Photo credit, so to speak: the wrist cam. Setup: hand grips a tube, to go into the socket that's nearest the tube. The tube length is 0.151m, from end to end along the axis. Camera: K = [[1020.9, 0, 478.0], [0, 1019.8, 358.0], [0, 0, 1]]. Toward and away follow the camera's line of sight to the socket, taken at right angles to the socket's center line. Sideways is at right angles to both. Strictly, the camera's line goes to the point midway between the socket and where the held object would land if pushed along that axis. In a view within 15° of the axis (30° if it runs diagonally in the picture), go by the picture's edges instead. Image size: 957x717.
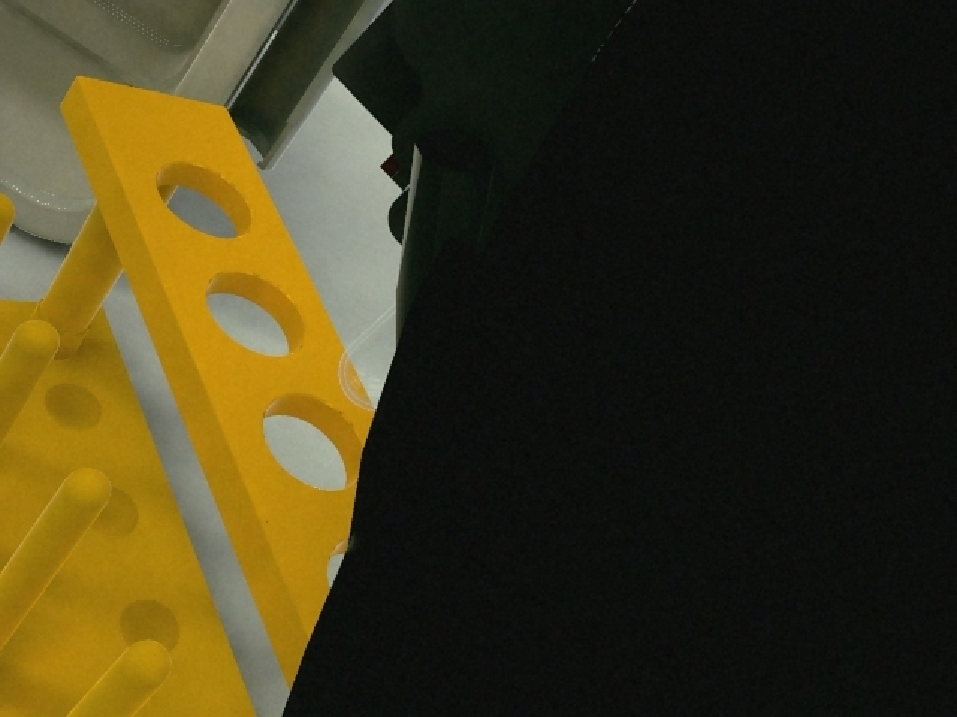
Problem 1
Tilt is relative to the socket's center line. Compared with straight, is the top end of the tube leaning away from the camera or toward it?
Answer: Away
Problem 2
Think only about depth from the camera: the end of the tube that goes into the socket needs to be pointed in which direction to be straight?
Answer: Away from the camera
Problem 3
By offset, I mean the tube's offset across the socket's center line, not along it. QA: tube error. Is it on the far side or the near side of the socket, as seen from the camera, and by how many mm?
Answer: Far side, 5.1 mm
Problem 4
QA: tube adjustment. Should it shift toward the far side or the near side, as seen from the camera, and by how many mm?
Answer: Near side, 5.1 mm
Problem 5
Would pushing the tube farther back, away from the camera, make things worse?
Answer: Yes
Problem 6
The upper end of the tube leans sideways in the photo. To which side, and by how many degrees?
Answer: Right, 6°
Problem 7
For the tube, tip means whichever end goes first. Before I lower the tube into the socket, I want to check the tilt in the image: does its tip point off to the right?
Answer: No
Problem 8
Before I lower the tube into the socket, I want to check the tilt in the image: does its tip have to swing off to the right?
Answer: Yes
